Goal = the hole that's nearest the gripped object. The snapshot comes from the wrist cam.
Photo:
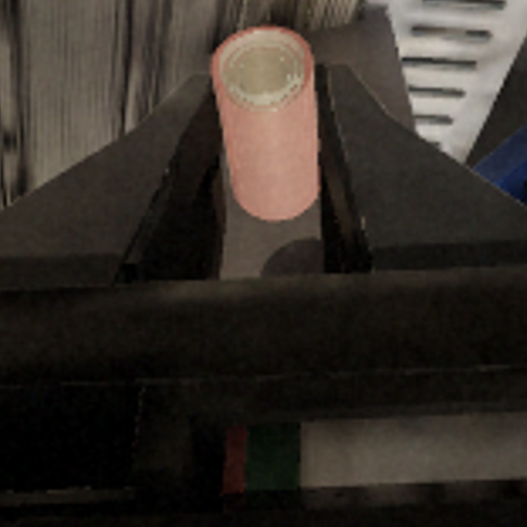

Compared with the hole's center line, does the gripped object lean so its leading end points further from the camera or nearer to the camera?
further

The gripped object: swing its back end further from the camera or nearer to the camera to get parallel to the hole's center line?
further

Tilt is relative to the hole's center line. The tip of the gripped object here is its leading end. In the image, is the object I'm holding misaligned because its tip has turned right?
No

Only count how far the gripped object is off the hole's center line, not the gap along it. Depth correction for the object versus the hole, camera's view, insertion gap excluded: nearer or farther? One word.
nearer

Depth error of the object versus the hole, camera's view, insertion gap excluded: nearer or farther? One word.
farther

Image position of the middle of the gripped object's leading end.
x=276, y=179

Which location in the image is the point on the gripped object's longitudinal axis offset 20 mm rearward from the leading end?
x=269, y=119

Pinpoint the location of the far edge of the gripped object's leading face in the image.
x=262, y=142

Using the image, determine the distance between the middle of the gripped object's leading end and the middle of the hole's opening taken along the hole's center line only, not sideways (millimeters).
22.9

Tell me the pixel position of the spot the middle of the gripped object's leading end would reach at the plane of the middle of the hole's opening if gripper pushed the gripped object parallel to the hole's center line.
x=301, y=245
